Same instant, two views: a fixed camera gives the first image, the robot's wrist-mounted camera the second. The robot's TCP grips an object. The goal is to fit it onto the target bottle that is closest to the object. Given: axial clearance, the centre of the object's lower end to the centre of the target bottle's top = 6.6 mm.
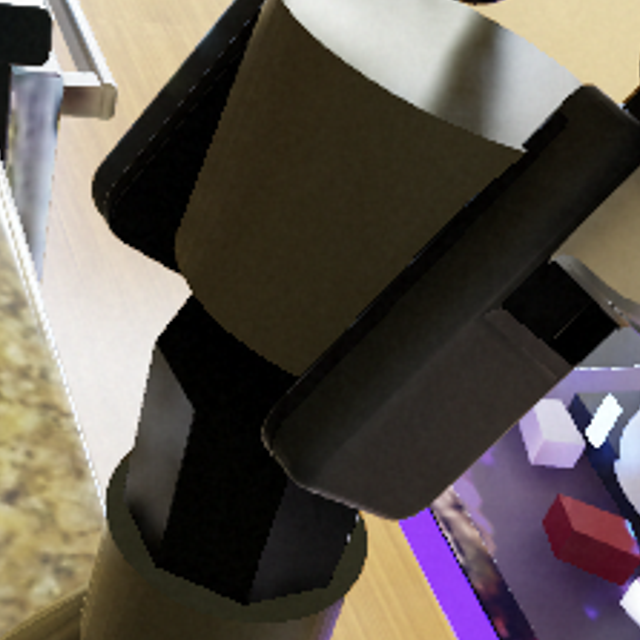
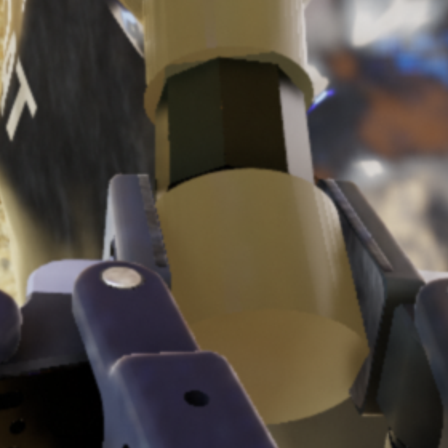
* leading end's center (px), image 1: (329, 299)
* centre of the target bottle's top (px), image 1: (287, 362)
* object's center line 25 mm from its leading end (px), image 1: (449, 59)
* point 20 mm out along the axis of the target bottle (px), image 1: (343, 185)
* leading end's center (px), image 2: (237, 232)
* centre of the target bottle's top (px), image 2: (235, 208)
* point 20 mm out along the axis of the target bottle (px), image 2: (242, 317)
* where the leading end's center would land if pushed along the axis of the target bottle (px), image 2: (234, 197)
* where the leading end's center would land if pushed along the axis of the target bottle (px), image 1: (312, 352)
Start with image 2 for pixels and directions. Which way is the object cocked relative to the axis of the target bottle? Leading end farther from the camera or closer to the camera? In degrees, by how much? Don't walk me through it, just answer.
farther, 9°
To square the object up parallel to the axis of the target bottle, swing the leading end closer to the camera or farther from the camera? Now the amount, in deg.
closer, 9°
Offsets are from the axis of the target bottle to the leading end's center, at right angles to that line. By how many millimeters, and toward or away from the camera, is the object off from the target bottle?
3.4 mm toward the camera.
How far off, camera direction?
3.4 mm too close to the camera.
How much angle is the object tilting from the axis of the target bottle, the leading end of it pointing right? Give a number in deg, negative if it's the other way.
-3
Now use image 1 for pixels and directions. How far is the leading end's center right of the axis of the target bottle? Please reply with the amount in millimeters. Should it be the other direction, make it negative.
2.0
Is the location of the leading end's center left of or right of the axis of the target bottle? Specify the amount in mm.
right, 2.0 mm
